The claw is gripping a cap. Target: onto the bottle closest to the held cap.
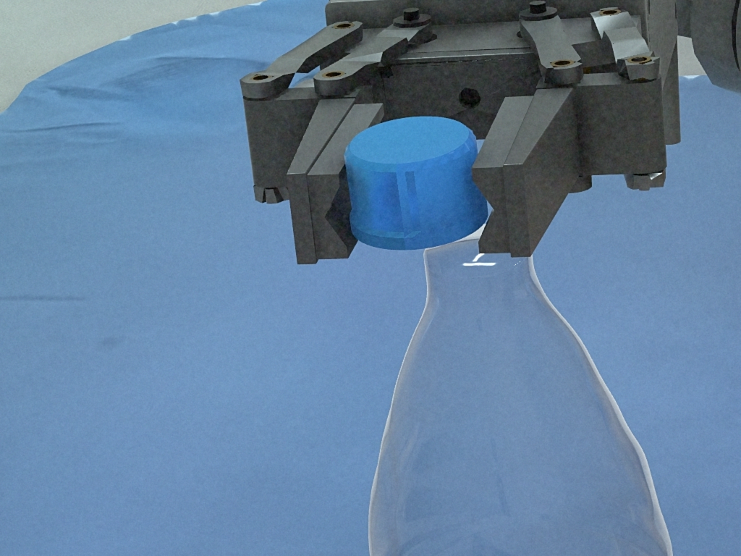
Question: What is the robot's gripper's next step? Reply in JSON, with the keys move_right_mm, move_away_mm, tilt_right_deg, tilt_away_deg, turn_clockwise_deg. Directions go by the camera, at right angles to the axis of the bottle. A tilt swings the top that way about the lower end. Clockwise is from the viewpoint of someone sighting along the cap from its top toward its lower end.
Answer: {"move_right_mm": 12.6, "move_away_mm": 2.6, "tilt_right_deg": -1, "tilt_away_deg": -3, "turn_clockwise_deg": 0}
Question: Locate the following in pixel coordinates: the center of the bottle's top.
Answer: [477, 249]
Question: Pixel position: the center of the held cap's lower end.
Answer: [419, 220]
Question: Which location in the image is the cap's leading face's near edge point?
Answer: [422, 248]
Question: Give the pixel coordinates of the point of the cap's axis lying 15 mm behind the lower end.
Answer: [412, 162]
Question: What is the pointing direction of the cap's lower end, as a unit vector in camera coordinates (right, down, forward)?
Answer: [0.13, 0.90, 0.42]
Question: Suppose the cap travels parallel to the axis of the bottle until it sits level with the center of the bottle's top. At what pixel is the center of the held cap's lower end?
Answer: [425, 261]
